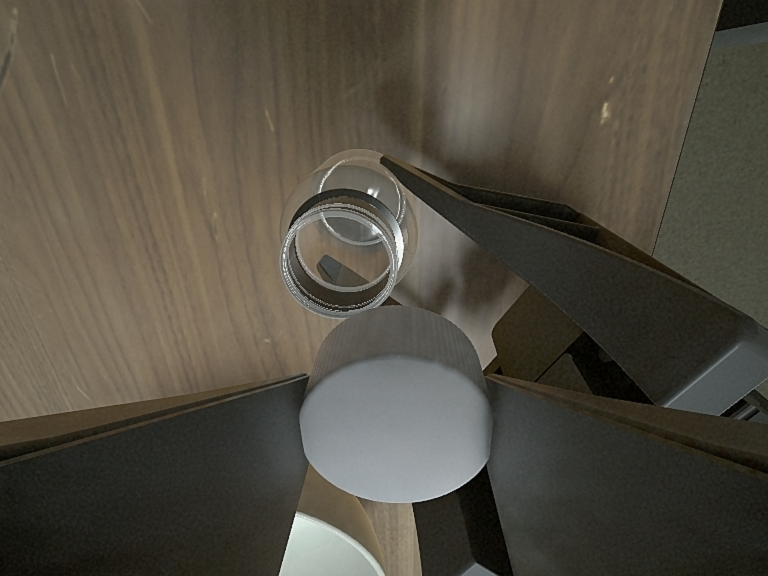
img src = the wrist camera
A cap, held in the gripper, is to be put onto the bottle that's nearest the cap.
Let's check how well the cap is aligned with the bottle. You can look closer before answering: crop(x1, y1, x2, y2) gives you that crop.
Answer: crop(160, 170, 560, 570)
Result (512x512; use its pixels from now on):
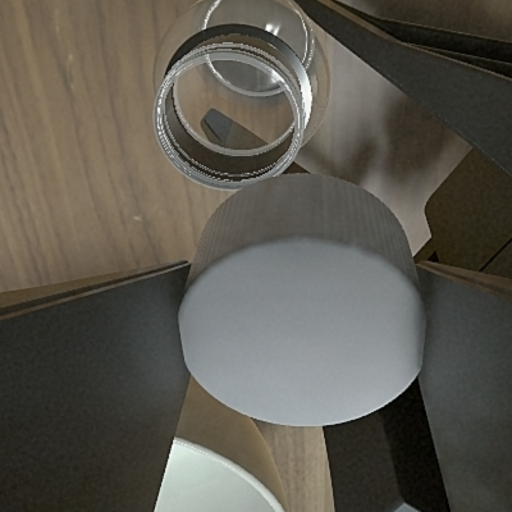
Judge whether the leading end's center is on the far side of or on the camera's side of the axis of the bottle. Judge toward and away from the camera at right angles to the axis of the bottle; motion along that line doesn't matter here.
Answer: far side
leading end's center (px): (307, 266)
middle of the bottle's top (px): (227, 126)
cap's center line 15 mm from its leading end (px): (307, 330)
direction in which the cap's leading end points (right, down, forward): [0.03, -0.44, 0.90]
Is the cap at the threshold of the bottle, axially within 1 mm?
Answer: no
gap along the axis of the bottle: 29.1 mm
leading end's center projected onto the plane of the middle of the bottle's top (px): (306, 185)
